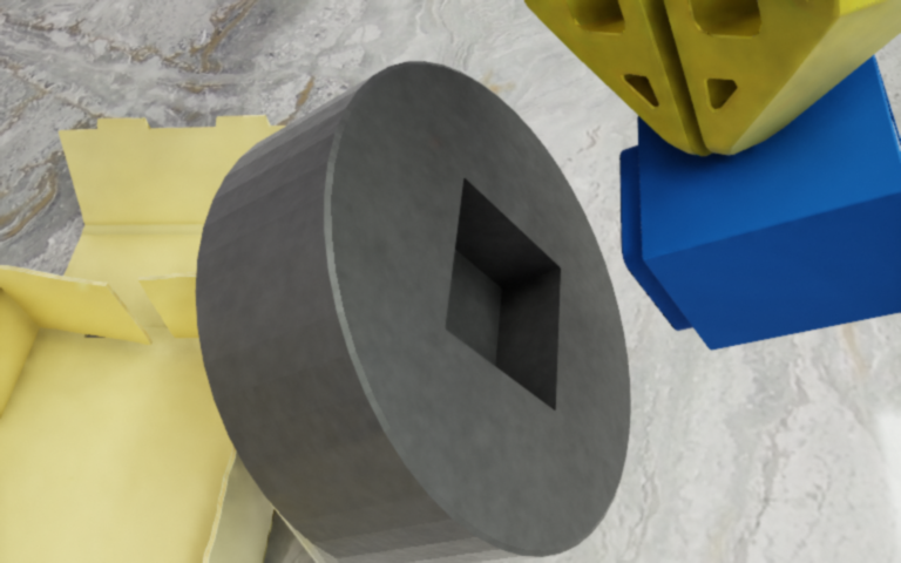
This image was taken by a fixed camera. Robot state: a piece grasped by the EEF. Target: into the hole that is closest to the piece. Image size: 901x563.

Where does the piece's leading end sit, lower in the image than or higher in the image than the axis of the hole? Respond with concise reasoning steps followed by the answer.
Leading end at (649, 241), hole at (510, 294)
Gap along the axis ≈ 32.2 mm
Pushed straight in, it lands at (505, 291)
Its miss has a component of 4.5 px toward the top of the picture
Scale that way ≈ 4.89 px/mm
Offset = 4.5 / 4.89 = 0.9 mm
So: Higher
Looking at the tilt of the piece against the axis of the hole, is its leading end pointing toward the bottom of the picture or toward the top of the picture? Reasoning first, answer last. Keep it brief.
Leading end at (649, 241)
30 mm back along its center line: (821, 194)
If it were straight, that would be at (816, 183)
The difference has a component of 12.0 px toward the bottom of the picture
At about 6.1 px/mm, that's 12.0 / 6.1 = 2.0 mm
Its rear end leans asin(2.0 / 30) = 4° that way, so its leading end points toward the top of the picture
So: Up
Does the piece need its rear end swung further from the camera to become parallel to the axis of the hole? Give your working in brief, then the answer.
Leading end at (649, 241)
30 mm back along its center line: (821, 194)
If it were straight, that would be at (816, 183)
The difference has a component of 2.5 px further from the camera
At about 1.15 px/mm, that's 2.5 / 1.15 = 2.2 mm
Its rear end leans asin(2.2 / 30) = 4° that way, so its leading end points nearer to the camera
So: No
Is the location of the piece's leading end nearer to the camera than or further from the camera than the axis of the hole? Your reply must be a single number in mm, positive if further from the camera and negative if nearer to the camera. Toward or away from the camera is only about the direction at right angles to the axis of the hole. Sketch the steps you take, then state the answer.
Leading end at (649, 241), hole at (510, 294)
Gap along the axis ≈ 32.2 mm
Pushed straight in, it lands at (505, 291)
Its miss has a component of 3.0 px nearer to the camera
Scale that way ≈ 2.49 px/mm
Offset = 3.0 / 2.49 = 1.2 mm
So: -1.2
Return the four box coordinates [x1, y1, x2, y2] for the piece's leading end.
[618, 143, 679, 337]
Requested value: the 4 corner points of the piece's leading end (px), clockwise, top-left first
(618, 143), (672, 224), (679, 337), (620, 262)
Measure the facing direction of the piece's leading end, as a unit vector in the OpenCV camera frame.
[-0.83, 0.24, 0.50]
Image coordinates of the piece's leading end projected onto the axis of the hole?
(653, 245)
